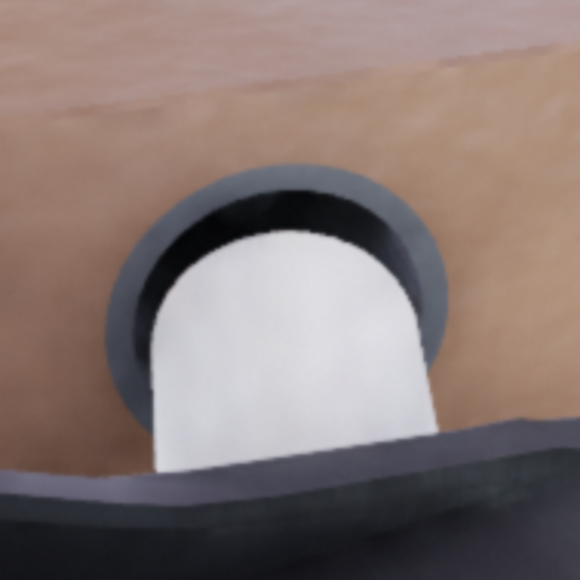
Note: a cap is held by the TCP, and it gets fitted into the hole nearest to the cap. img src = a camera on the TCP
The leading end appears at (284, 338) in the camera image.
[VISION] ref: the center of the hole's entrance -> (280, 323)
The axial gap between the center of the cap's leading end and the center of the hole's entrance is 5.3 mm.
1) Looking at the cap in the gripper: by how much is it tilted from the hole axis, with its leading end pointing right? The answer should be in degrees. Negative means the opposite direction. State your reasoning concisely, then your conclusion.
Leading end at (284, 338)
10 mm back along its center line: (296, 441)
If it were straight, that would be at (325, 429)
The difference has a component of 31.0 px left
At about 18.23 px/mm, that's 31.0 / 18.23 = 1.7 mm
Its tail end leans asin(1.7 / 10) = 10° that way, so its leading end points right
So: 10

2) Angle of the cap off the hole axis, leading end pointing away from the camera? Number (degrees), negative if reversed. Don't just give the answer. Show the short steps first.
Leading end at (284, 338)
10 mm back along its center line: (296, 441)
If it were straight, that would be at (325, 429)
The difference has a component of 0.4 px farther from the camera
At about 14.84 px/mm, that's 0.4 / 14.84 = 0.0 mm
Its tail end leans asin(0.0 / 10) = 0° that way
So: 0

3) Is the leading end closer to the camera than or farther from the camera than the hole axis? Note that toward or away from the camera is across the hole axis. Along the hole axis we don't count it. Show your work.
Leading end at (284, 338), hole at (280, 323)
Gap along the axis ≈ 5.3 mm
Pushed straight in, it lands at (265, 293)
Its miss has a component of 33.1 px closer to the camera
Scale that way ≈ 14.11 px/mm
Offset = 33.1 / 14.11 = 2.3 mm
So: closer

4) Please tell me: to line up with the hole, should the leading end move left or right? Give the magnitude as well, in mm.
0.1 mm right

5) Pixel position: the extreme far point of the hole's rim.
(328, 433)

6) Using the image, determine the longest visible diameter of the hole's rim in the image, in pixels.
295

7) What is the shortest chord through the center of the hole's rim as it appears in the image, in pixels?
249

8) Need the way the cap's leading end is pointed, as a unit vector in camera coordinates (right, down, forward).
[-0.13, -0.64, 0.76]
